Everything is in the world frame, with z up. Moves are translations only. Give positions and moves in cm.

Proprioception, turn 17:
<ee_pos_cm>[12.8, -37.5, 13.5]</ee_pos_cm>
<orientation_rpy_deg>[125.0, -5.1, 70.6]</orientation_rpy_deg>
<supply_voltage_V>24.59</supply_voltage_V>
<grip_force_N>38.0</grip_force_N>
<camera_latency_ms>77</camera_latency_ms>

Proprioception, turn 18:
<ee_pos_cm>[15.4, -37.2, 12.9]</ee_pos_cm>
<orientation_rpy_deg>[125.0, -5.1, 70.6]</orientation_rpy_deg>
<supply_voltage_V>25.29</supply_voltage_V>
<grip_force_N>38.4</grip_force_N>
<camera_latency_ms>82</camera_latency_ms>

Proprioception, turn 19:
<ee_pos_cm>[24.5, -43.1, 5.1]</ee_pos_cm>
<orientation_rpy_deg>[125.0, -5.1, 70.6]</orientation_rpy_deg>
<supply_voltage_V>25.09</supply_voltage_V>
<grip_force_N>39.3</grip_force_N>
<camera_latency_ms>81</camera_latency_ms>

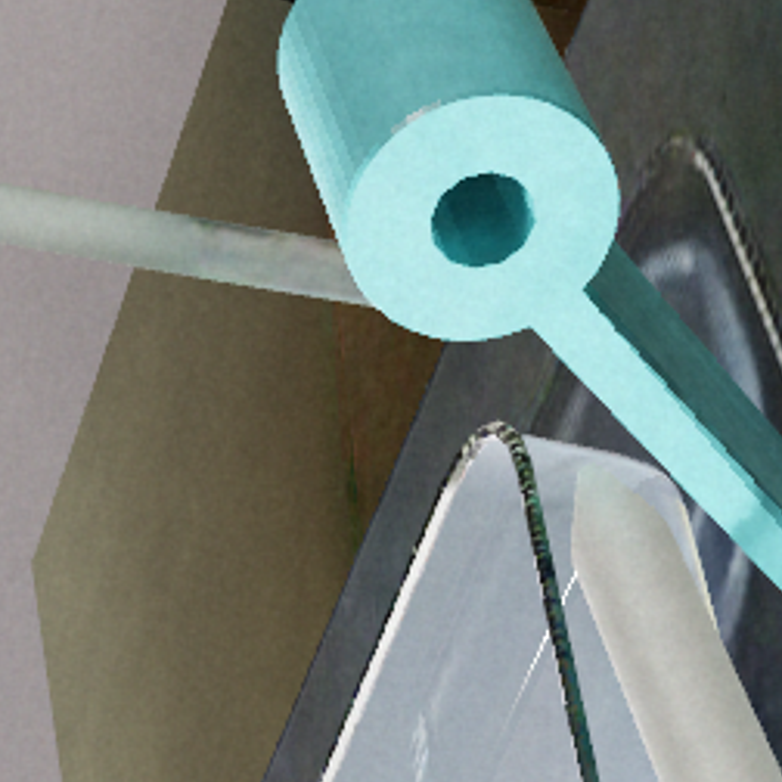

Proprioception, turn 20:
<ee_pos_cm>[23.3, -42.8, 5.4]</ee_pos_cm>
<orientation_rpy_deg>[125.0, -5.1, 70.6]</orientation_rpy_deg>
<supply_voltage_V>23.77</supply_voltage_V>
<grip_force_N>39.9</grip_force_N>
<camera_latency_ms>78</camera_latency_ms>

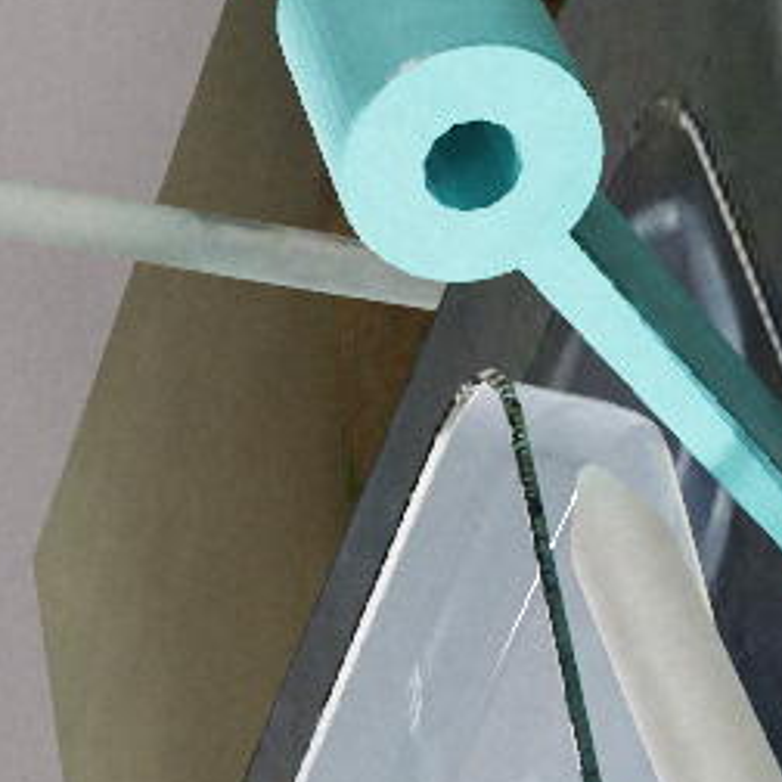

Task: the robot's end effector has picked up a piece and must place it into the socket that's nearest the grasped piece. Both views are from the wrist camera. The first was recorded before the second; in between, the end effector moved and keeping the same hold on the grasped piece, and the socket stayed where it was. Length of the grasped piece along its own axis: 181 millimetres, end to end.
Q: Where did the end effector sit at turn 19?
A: [24.5, -43.1, 5.1]
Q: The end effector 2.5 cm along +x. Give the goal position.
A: [25.8, -42.8, 5.4]
